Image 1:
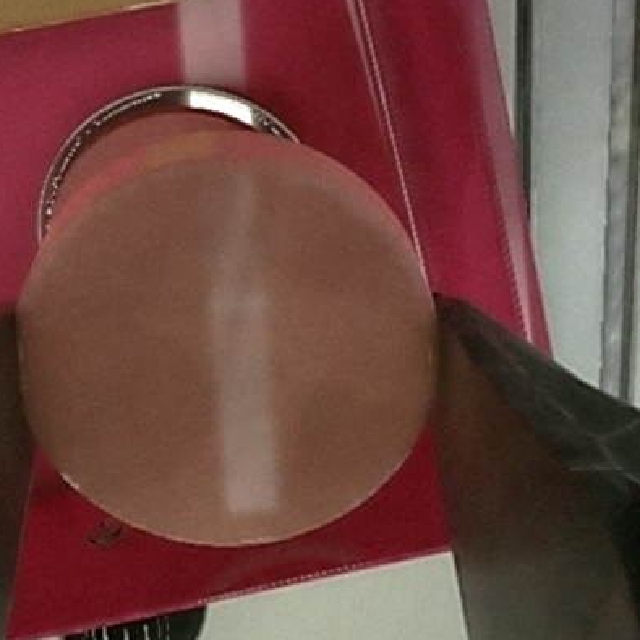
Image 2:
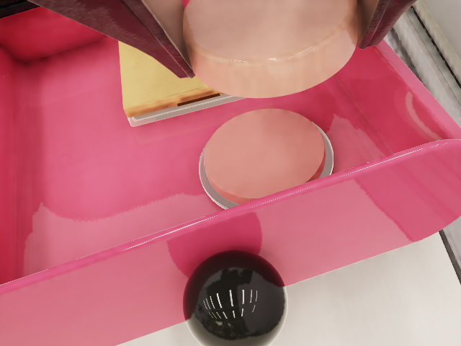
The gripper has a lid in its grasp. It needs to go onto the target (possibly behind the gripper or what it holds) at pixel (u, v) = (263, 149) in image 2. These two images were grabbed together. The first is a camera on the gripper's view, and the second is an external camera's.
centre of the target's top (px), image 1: [182, 242]
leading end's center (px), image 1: [226, 325]
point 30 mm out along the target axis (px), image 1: [173, 306]
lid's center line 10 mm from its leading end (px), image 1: [225, 356]
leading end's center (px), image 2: [270, 41]
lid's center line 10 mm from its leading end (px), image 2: [267, 15]
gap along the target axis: 47.0 mm
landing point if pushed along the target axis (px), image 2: [283, 139]
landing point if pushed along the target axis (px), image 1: [228, 220]

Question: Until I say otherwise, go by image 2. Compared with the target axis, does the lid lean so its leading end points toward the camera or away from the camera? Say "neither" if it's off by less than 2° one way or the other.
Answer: neither

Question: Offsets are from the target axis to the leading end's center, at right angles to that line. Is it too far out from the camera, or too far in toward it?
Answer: Too far out from the camera, 3.8 mm.
